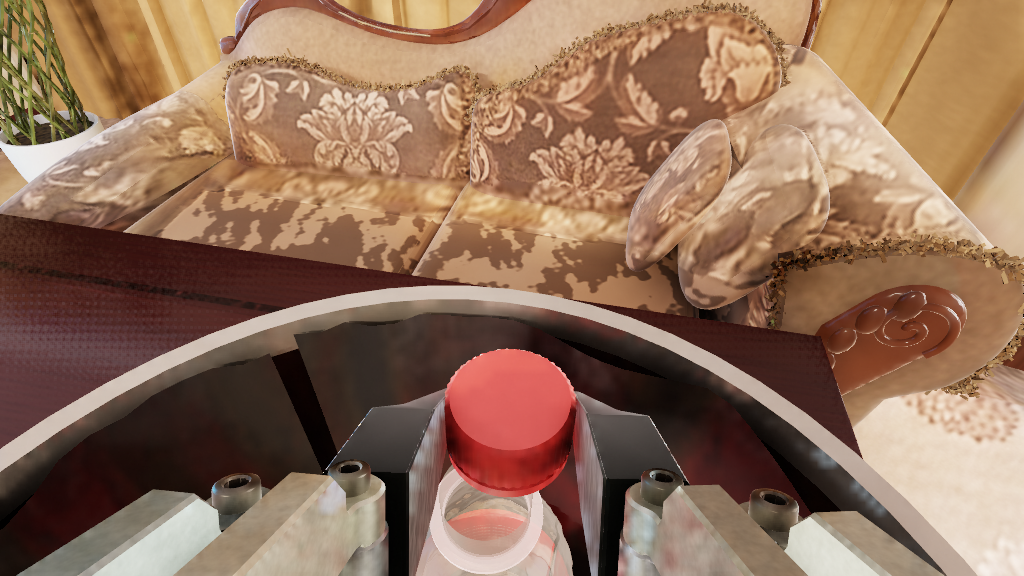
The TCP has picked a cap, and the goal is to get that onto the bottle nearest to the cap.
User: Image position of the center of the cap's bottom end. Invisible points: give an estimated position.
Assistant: [508, 437]
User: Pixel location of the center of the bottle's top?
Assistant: [486, 510]
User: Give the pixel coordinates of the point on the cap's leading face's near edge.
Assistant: [509, 497]
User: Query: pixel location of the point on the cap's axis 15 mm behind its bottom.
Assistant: [510, 401]
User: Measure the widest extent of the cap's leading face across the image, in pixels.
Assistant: 124 px
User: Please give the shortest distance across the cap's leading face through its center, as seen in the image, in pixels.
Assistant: 110 px
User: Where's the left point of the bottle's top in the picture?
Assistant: [428, 510]
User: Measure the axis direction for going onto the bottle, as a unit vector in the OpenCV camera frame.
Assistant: [-0.02, 0.74, 0.67]
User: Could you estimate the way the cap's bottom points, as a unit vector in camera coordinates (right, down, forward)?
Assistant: [-0.03, 0.74, 0.67]
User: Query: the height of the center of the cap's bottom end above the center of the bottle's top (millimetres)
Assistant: 32 mm
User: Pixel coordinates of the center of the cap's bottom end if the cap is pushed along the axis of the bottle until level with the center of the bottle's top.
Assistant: [506, 497]
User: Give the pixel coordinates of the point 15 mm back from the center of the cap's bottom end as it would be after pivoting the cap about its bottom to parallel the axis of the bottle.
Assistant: [509, 401]
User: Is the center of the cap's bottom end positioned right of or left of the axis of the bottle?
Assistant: Right
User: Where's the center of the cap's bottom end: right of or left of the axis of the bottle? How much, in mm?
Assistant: Right, 6 mm
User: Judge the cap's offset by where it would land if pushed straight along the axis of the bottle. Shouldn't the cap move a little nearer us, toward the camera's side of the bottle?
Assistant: Yes
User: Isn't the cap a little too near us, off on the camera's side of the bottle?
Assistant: No
